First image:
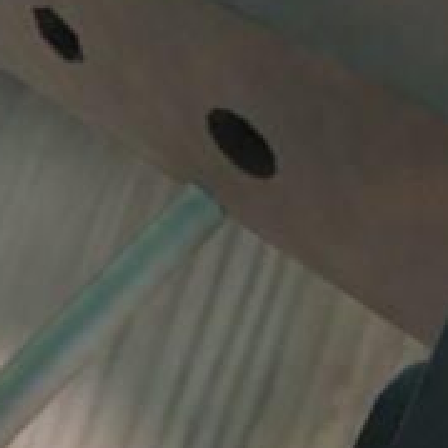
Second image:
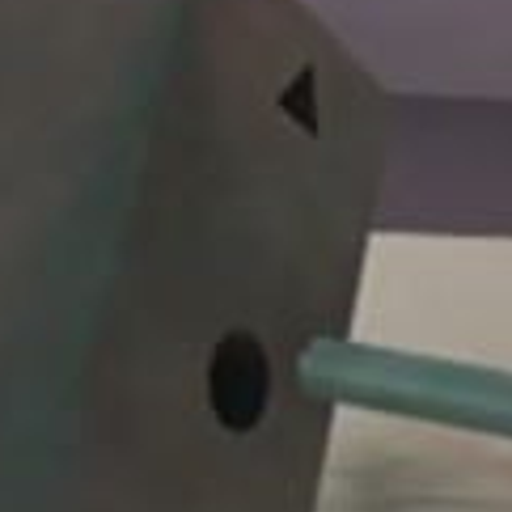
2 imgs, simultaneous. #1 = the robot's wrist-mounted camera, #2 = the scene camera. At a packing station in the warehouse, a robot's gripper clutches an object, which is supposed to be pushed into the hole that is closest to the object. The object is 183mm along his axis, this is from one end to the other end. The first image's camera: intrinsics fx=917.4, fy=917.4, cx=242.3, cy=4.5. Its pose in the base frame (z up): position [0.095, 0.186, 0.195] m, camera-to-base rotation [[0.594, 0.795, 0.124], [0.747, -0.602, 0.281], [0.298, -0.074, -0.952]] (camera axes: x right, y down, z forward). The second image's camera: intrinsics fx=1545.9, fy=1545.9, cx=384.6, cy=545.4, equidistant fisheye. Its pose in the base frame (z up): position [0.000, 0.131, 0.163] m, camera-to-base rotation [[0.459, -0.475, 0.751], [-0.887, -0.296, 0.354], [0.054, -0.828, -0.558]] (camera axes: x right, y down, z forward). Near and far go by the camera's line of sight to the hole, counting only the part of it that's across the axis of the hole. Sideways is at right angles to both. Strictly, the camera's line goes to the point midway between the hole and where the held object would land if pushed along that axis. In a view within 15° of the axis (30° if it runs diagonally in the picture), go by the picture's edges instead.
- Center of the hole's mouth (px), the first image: (240, 143)
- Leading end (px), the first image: (211, 197)
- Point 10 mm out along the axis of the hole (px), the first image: (185, 199)
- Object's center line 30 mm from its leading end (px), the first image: (11, 399)
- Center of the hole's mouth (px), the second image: (239, 380)
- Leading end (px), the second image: (308, 365)
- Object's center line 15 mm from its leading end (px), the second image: (444, 391)
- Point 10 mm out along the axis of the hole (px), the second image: (320, 380)
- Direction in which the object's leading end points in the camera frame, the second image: [-0.91, -0.21, 0.34]
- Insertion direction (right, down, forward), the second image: [-0.87, -0.06, 0.49]
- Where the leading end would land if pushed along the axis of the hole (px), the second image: (246, 366)
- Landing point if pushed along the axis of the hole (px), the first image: (253, 154)

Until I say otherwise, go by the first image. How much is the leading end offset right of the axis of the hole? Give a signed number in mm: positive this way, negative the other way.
1.9

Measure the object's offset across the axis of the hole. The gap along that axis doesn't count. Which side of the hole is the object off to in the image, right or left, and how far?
Right, 1.9 mm

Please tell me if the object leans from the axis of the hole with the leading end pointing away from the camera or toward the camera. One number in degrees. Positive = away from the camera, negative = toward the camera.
-13

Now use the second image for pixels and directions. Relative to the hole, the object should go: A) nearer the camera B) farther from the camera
A
